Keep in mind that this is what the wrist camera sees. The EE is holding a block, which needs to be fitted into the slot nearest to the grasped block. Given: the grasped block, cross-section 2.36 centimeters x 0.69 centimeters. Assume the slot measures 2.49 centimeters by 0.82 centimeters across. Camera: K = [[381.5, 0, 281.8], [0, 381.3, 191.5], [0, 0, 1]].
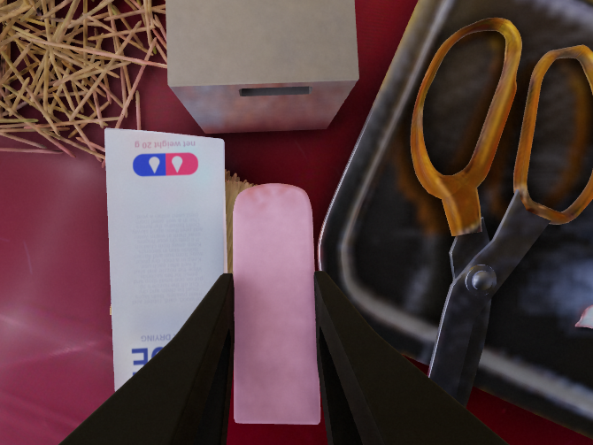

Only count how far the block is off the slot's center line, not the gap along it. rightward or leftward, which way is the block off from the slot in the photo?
leftward
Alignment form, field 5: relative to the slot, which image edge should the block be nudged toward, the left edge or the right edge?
Right edge
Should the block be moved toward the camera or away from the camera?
away from the camera
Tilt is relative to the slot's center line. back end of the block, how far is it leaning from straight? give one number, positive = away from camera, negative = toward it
-6°
